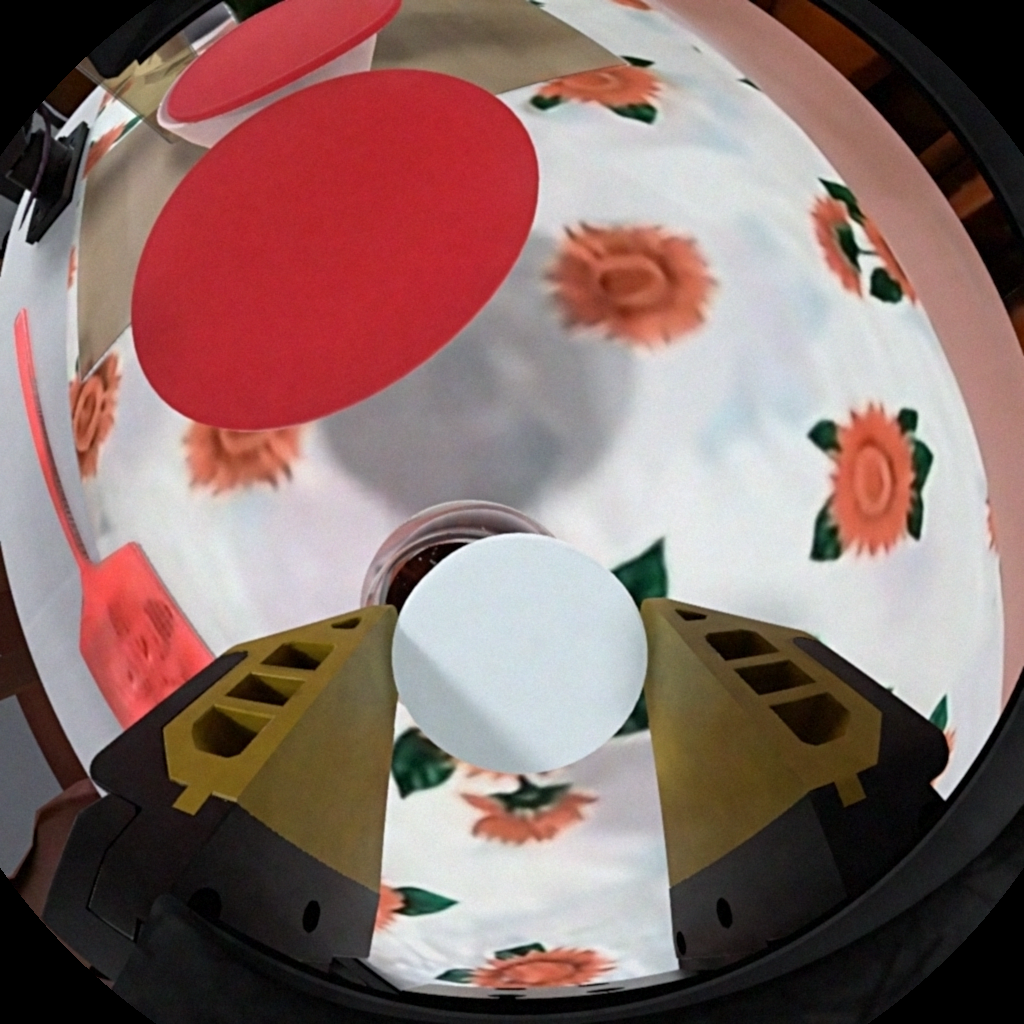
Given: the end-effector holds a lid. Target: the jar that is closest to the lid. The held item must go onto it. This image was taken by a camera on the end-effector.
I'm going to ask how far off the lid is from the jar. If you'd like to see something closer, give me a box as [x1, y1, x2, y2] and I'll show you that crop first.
[150, 360, 650, 860]
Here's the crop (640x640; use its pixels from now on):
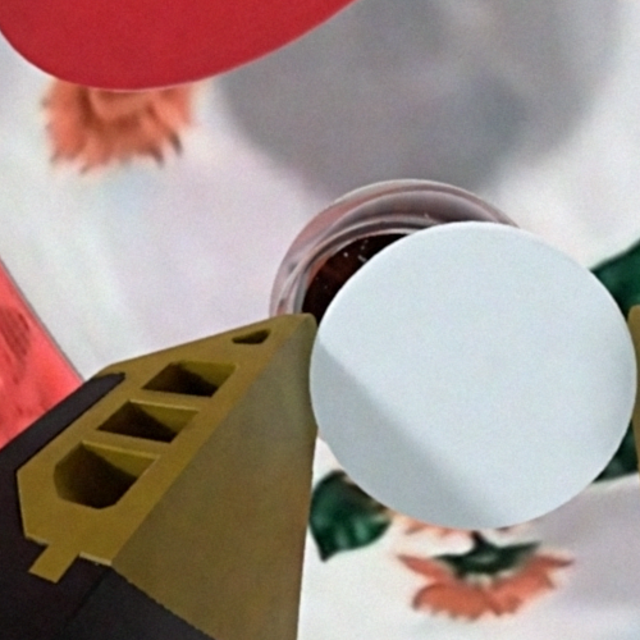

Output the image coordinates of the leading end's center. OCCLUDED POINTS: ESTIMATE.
(473, 374)

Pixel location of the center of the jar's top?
(397, 355)

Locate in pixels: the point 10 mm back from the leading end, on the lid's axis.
(473, 393)

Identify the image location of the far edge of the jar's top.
(374, 469)

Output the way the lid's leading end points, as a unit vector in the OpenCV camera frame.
[0.01, -0.01, 1.00]

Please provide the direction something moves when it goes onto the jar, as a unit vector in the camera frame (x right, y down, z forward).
[0.02, -0.02, 1.00]

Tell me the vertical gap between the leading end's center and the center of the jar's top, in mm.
2

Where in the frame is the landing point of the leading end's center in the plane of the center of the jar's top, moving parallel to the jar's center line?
(473, 370)

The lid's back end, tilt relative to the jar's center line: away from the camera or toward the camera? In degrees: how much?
1° toward

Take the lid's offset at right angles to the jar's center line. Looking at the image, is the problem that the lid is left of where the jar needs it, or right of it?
It's right of it.

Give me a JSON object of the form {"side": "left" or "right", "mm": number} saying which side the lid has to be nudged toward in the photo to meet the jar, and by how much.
{"side": "left", "mm": 15}
